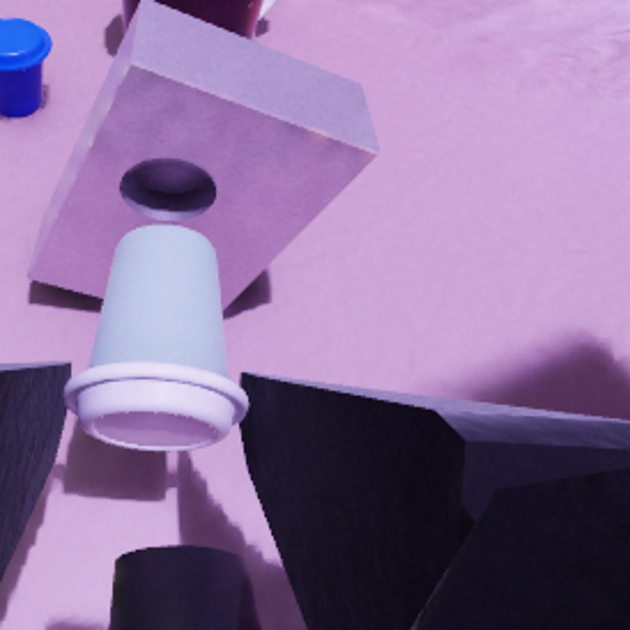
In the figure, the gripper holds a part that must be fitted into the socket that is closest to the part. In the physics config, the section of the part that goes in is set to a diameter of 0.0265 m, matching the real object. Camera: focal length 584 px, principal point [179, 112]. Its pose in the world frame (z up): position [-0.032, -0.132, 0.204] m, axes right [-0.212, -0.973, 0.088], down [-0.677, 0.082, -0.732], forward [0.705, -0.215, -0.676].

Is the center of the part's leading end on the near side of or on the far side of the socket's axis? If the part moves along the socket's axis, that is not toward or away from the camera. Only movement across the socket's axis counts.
Near side
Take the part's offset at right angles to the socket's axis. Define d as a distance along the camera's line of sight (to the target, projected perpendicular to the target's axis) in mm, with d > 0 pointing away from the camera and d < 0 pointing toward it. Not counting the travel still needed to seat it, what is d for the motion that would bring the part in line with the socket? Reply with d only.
4.5
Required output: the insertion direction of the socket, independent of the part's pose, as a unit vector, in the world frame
[0.96, -0.26, 0.00]
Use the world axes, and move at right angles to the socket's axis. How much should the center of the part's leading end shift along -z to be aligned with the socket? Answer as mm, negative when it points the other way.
+4.5
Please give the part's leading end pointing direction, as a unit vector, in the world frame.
[0.97, -0.25, 0.07]
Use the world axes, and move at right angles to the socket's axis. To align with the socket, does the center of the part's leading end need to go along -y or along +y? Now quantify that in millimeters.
+y, 0.7 mm
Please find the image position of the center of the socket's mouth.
[168, 191]
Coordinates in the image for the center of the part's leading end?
[166, 248]
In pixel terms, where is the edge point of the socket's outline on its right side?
[216, 195]
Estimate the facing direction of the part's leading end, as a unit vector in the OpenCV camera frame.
[0.05, -0.72, 0.69]
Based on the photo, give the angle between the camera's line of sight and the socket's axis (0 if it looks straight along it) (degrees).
50°
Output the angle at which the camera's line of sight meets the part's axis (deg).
60°
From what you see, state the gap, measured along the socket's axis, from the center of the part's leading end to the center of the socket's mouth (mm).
22.2 mm
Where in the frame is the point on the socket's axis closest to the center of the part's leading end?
[162, 258]
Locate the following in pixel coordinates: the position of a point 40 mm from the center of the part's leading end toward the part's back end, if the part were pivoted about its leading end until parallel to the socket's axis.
[152, 418]
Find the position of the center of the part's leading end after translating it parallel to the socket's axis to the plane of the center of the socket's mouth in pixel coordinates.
[171, 181]
